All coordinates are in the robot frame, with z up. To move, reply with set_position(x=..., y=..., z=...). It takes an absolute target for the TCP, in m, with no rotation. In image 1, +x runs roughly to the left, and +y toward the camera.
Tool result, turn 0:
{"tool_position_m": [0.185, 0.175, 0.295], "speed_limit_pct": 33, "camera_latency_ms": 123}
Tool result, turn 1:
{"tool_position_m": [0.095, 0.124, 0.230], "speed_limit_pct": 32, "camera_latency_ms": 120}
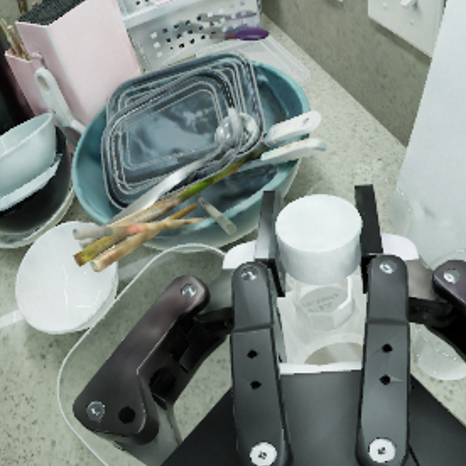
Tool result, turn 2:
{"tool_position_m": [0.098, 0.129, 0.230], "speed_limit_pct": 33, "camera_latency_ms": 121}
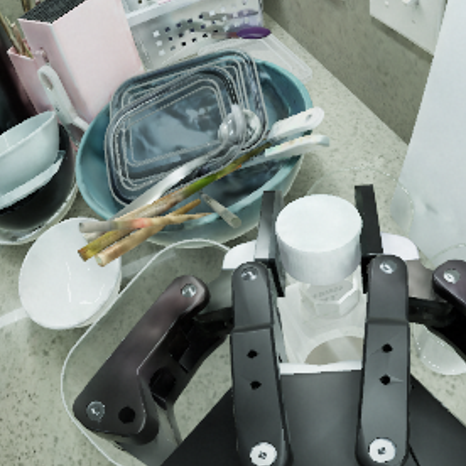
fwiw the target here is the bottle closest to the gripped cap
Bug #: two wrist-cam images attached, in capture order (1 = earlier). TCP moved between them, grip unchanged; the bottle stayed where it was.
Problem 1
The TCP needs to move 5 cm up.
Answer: set_position(x=0.098, y=0.129, z=0.280)

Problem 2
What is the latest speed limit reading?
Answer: 33%
